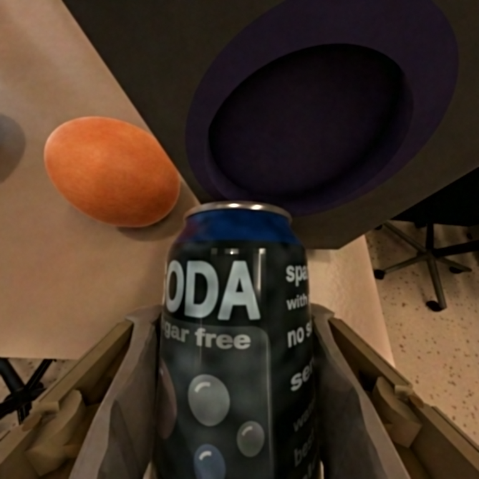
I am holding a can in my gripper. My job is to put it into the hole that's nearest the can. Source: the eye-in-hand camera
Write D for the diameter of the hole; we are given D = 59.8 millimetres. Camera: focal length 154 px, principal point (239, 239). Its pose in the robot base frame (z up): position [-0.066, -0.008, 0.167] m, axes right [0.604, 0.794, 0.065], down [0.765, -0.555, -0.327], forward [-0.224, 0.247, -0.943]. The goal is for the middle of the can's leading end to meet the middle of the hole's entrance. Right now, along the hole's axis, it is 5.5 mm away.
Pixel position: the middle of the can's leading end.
(237, 221)
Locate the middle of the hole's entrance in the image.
(289, 172)
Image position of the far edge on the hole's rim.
(278, 213)
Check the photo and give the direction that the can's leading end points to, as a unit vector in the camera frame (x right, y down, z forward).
[0.01, -0.99, 0.16]
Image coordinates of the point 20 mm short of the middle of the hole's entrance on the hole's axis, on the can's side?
(292, 223)
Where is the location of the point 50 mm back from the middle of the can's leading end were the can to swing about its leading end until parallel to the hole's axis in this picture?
(230, 327)
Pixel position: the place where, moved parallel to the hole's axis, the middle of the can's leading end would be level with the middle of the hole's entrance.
(238, 212)
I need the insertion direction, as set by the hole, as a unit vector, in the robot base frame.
[-0.76, 0.65, 0.00]
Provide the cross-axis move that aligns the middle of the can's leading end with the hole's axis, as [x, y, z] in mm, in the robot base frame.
[10.8, 12.5, 31.5]
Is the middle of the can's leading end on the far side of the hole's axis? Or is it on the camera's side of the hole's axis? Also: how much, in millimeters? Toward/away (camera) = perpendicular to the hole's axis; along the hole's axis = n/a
far side, 28.3 mm
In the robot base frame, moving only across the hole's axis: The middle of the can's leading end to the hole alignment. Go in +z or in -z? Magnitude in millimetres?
+z, 31.5 mm
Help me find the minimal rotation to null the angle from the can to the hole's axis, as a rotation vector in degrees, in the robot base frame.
[-6, -7, -4]
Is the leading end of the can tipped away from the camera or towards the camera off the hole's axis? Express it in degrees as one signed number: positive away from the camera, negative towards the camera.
-10
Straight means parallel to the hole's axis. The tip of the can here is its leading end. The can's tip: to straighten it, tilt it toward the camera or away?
Away, by 10°.
